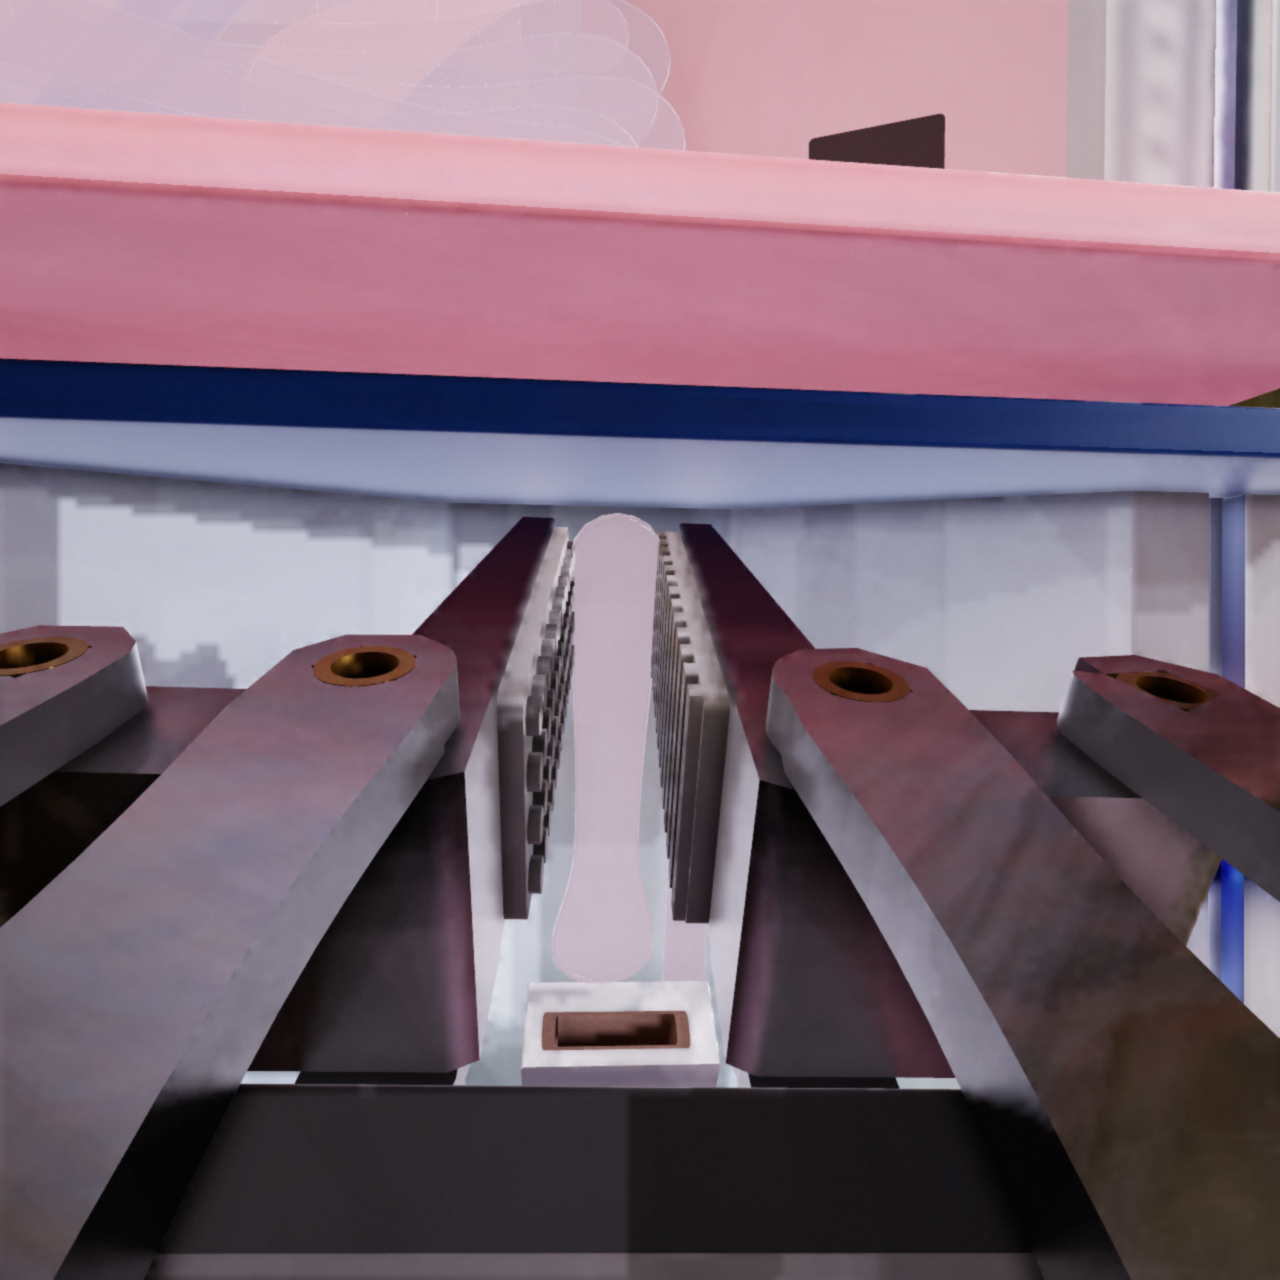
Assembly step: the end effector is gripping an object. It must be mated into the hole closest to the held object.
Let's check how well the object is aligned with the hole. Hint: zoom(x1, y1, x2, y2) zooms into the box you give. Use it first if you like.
zoom(400, 690, 830, 1120)
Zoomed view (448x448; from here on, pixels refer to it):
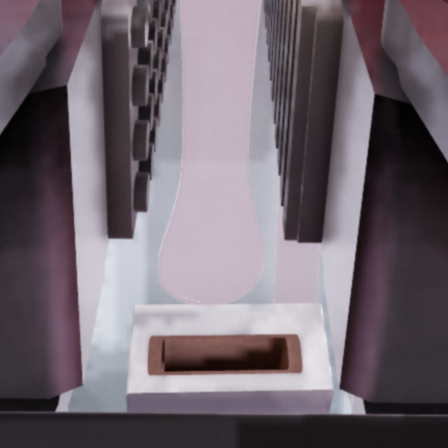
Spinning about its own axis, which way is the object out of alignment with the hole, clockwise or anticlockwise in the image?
It's out anticlockwise.
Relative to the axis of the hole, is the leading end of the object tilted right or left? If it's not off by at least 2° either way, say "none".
none
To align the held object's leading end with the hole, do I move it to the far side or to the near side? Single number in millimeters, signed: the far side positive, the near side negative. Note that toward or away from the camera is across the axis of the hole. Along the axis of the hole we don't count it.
-7
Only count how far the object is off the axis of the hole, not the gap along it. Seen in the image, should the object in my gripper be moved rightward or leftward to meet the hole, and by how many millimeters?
Rightward, 4 mm
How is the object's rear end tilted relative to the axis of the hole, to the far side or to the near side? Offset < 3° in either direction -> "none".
near side
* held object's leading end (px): (210, 303)
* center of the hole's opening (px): (225, 354)
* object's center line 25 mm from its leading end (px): (212, 241)
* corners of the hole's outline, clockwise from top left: (162, 339), (286, 337), (289, 369), (161, 371)
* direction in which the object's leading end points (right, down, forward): [-0.05, 0.79, 0.61]
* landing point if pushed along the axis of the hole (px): (208, 322)
